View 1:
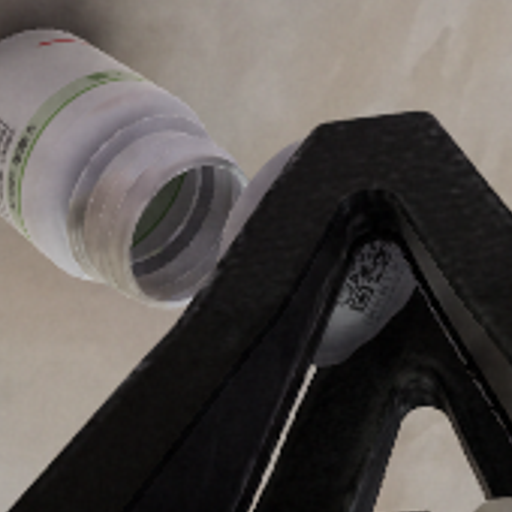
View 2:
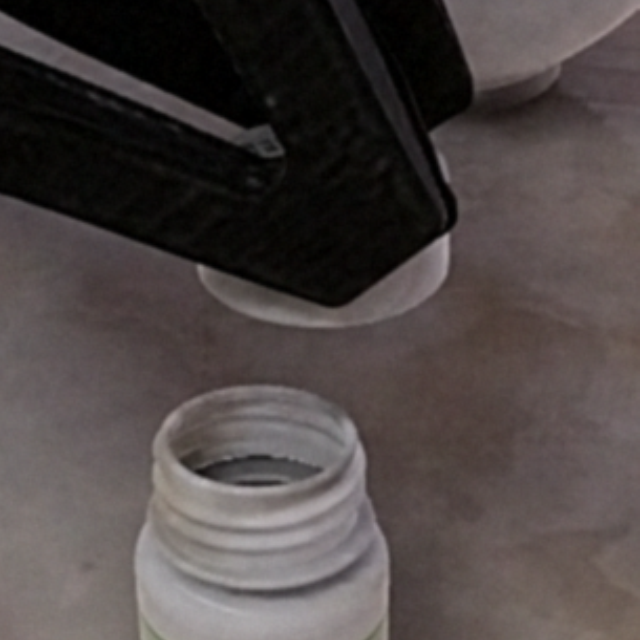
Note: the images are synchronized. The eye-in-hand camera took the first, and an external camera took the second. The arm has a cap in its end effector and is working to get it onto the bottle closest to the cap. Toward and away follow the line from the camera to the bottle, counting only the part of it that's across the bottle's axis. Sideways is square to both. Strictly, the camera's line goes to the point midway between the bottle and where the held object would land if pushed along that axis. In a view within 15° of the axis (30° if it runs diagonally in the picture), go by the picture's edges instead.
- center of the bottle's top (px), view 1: (191, 234)
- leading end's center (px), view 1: (298, 228)
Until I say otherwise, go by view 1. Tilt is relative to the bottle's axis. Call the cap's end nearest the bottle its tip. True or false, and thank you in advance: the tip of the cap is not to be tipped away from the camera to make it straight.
False
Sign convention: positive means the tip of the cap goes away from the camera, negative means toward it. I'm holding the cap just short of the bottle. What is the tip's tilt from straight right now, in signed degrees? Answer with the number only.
-4
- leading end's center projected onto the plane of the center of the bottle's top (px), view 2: (321, 408)
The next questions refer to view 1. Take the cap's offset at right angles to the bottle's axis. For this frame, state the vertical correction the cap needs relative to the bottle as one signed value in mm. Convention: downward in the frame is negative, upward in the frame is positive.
-8 mm
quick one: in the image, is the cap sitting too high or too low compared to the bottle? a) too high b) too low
a
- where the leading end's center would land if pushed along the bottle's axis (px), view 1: (212, 171)
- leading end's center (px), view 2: (320, 262)
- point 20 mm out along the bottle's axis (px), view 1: (282, 301)
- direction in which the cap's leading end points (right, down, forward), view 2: [0.12, 0.83, 0.54]
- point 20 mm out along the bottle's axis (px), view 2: (251, 276)
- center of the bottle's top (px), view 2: (255, 435)
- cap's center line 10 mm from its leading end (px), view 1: (352, 265)
